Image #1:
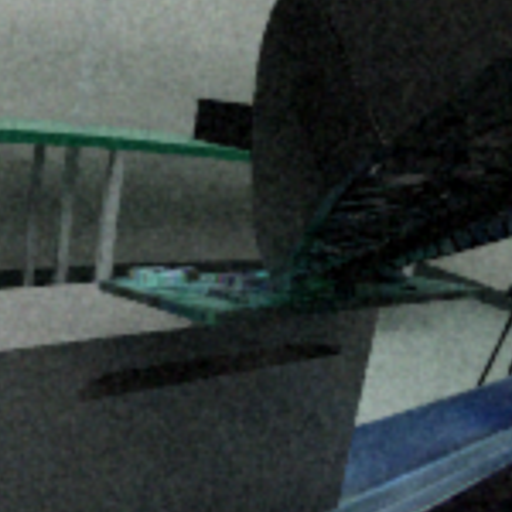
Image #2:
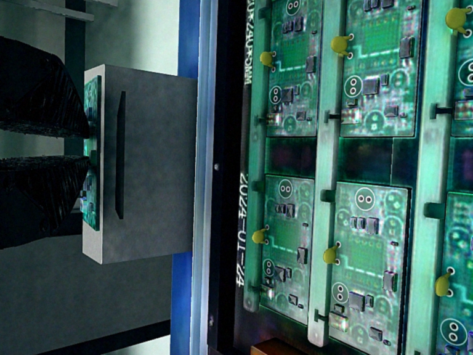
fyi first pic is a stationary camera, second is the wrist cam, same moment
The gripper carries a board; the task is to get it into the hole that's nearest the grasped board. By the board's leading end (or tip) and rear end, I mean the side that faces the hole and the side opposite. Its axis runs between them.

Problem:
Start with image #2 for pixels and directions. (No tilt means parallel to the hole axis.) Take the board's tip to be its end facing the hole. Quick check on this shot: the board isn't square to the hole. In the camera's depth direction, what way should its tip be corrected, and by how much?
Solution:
Toward the camera, 9°
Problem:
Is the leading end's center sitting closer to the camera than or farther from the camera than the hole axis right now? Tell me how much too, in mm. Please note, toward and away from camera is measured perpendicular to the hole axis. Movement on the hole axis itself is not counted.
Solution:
19.7 mm closer
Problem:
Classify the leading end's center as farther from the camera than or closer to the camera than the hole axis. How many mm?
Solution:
19.7 mm closer
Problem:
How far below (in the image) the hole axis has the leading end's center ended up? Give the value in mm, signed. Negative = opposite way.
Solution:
-0.1
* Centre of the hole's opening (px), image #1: (230,363)
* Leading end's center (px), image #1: (254,271)
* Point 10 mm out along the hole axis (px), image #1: (261,383)
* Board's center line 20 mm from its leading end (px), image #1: (329,285)
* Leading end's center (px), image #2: (83,153)
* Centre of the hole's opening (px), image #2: (120,155)
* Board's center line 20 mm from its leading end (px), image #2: (91,153)
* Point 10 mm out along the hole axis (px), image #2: (128,156)
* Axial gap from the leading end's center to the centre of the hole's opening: 1.9 mm
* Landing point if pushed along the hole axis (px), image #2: (82,152)
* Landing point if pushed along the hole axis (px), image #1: (248,268)
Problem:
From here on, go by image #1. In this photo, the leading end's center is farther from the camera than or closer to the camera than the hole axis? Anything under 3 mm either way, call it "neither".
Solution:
Closer
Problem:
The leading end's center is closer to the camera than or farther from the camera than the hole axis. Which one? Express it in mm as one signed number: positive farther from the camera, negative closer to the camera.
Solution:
-7.8
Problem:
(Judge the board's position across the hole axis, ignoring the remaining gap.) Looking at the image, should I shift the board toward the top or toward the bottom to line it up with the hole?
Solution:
Shift it toward the bottom of the image.
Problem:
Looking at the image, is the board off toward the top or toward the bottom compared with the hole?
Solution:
It's off toward the top of the image.
